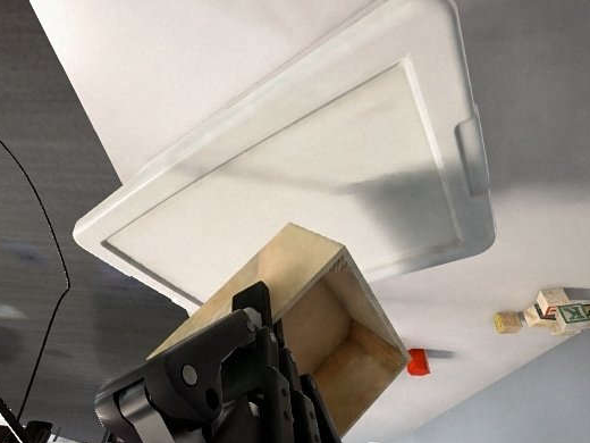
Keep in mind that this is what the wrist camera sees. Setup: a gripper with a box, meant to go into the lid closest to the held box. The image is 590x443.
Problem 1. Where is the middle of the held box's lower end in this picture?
(272, 337)

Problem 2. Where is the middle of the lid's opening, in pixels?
(269, 241)

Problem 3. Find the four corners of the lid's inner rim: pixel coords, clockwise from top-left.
(95, 239), (409, 53), (465, 244), (214, 315)

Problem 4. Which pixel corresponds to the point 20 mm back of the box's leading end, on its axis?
(285, 351)

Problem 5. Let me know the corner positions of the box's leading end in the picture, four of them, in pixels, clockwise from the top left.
(145, 359), (289, 221), (359, 323), (259, 429)

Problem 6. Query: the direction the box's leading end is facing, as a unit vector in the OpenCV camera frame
[-0.48, -0.34, 0.81]

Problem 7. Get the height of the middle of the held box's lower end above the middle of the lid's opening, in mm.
79.8

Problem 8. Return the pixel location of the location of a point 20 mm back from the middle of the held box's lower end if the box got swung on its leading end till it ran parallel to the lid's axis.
(270, 362)

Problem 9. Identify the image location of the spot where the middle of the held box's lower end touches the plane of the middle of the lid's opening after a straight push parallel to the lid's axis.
(281, 259)

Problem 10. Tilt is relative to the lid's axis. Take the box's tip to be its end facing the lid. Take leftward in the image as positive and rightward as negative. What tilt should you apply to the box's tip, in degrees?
-29.6°

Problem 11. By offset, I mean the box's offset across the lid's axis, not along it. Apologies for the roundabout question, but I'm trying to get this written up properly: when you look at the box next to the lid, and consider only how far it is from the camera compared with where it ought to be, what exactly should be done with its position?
Move it closer to the camera

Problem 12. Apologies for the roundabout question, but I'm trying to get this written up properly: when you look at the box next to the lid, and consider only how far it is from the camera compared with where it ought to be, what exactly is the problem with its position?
It's too far from the camera

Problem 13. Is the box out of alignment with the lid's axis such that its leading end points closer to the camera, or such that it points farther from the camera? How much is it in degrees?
34.9 degrees farther

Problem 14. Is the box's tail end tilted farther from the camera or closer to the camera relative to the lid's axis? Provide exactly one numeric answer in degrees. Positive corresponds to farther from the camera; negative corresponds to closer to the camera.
-34.9

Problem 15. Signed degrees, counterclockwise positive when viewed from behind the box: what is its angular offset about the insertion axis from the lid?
-4.0

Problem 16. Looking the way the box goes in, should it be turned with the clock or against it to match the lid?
Against it
